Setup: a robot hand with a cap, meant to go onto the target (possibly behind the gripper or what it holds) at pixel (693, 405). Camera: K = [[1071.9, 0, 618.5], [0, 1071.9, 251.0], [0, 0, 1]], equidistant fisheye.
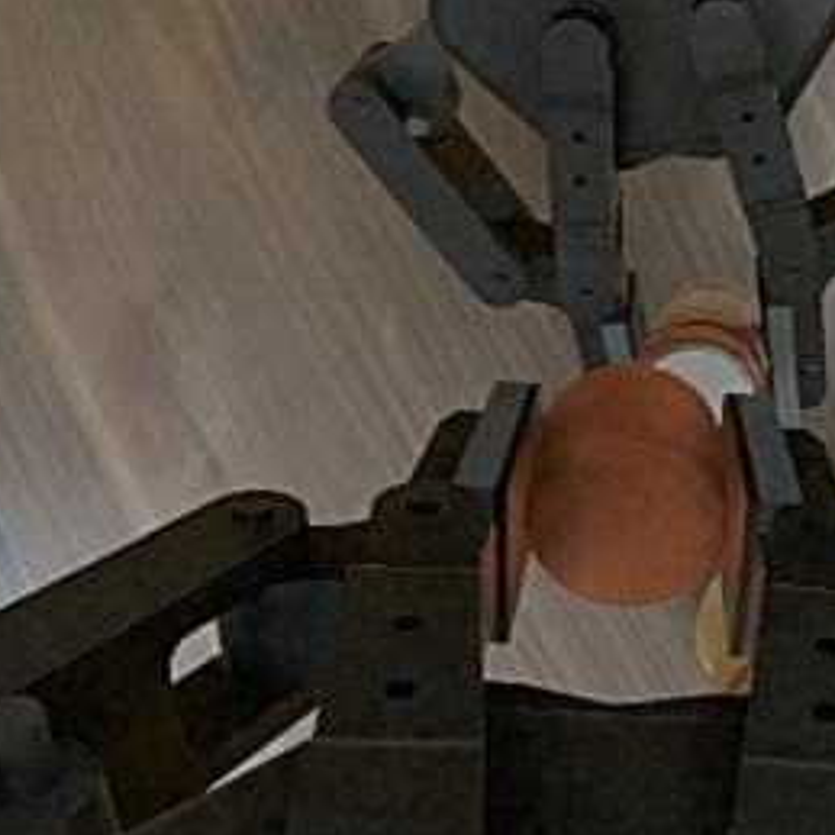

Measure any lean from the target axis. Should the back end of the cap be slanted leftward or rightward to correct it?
It should be slanted leftward.
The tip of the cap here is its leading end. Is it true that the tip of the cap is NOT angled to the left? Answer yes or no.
no
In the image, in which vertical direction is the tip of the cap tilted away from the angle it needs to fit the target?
Up
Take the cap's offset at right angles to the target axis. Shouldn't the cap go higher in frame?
No
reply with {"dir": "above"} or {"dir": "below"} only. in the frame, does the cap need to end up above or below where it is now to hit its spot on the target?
{"dir": "below"}
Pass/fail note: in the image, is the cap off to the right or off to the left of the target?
Off to the left
